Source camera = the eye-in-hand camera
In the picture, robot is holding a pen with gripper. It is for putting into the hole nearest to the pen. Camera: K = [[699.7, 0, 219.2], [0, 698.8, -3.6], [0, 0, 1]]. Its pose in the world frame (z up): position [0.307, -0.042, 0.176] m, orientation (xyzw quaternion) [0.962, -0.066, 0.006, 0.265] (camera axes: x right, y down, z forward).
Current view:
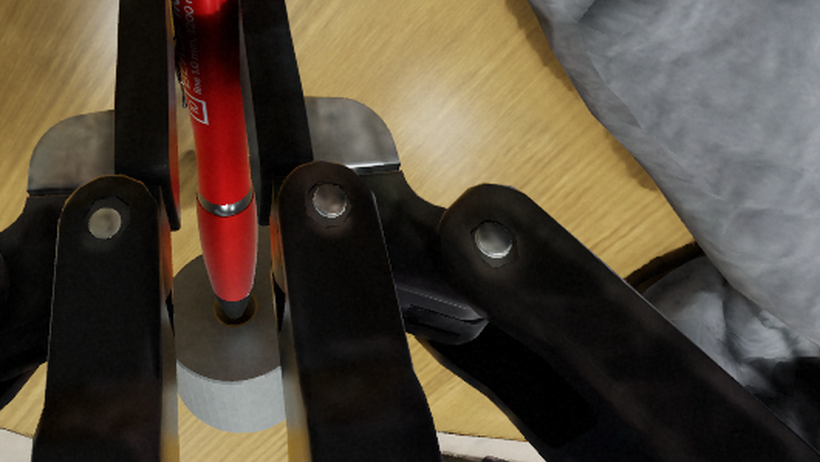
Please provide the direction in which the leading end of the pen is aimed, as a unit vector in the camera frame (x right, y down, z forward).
[0.05, 0.78, 0.62]

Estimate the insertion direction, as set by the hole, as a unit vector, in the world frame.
[0.00, -1.00, 0.00]

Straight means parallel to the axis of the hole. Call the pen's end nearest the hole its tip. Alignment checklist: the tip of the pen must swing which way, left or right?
right

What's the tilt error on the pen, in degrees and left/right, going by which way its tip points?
3° left

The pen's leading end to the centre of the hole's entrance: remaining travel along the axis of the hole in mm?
5 mm

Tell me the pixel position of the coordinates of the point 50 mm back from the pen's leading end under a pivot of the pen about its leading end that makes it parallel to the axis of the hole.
[209, 174]

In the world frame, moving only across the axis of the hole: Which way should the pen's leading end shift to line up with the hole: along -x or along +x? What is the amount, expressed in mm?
0 mm

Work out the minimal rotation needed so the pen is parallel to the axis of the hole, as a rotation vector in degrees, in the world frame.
[-7, 0, 4]

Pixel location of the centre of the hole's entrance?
[235, 306]

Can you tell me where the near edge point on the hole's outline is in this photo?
[238, 324]

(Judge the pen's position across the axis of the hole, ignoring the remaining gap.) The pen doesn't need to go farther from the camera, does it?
Yes, it does.

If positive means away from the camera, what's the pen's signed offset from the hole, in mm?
-5 mm

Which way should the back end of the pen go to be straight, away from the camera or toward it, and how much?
Away from the camera, 8 degrees.

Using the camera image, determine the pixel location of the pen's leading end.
[234, 311]

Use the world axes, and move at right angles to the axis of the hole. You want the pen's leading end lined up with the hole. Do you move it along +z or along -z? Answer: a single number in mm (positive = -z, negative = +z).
5

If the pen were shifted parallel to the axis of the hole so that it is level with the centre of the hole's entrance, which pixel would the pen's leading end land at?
[236, 322]
